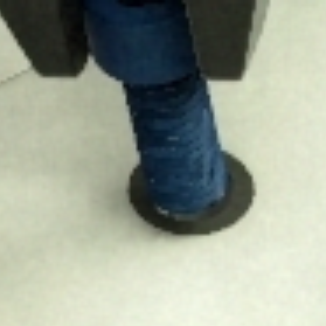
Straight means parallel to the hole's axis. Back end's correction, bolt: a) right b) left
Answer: a
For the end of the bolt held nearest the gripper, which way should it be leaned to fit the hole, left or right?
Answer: right
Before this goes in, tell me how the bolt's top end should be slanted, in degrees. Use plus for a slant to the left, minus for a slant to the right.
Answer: -10.3°
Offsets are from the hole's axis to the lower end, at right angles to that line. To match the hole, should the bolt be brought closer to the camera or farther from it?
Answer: Farther
